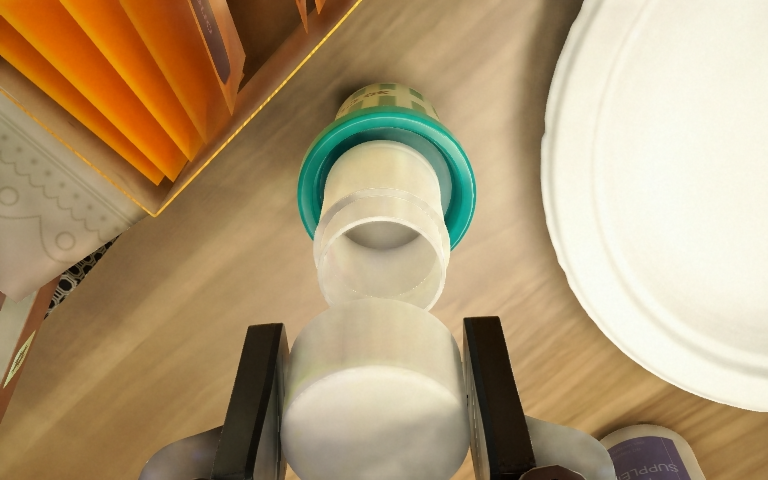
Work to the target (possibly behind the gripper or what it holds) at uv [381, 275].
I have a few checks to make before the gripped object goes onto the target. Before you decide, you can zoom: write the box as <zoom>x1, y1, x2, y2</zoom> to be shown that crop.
<zoom>170, 110, 540, 480</zoom>
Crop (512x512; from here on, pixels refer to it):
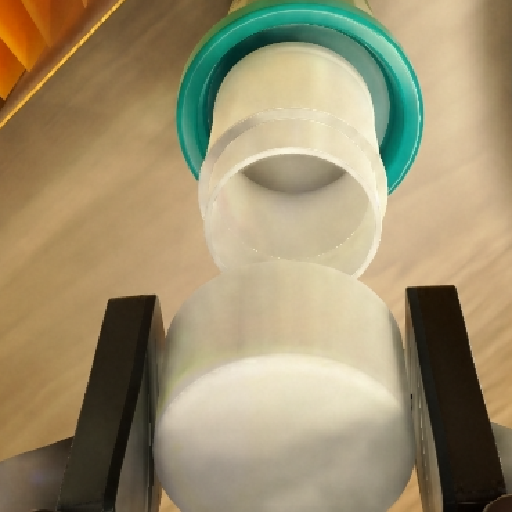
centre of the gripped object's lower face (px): x=283, y=357
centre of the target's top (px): x=292, y=228
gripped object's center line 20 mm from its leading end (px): x=284, y=464
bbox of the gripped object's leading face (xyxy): [164, 258, 402, 444]
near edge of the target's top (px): x=295, y=147
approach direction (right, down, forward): [0.01, -0.45, 0.89]
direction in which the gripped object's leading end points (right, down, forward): [-0.01, -0.51, 0.86]
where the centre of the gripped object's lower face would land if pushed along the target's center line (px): x=289, y=229
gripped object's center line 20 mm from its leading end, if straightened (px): x=279, y=455
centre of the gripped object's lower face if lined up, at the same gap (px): x=287, y=356

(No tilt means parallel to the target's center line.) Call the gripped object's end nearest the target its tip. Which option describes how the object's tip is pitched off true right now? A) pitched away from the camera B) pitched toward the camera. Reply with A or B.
B
